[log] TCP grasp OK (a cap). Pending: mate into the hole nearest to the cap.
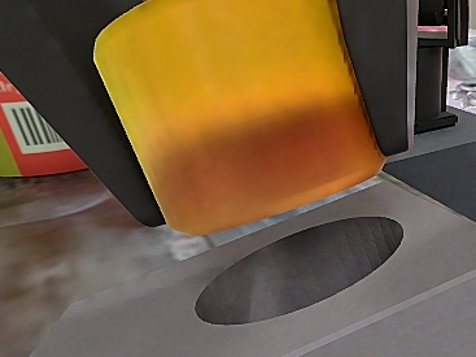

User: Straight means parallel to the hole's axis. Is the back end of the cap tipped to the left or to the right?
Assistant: right
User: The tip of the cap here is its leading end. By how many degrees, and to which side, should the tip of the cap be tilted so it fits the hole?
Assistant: 2° to the right
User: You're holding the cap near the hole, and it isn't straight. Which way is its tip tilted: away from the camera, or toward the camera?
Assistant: toward
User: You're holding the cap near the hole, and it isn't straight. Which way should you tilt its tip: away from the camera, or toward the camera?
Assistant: away
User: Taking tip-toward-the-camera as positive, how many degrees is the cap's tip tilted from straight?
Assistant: 7 degrees
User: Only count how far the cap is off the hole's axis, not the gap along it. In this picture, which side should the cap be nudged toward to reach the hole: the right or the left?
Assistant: It should be nudged toward the left.
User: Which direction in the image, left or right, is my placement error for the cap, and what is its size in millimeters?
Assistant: Right, 1.8 mm
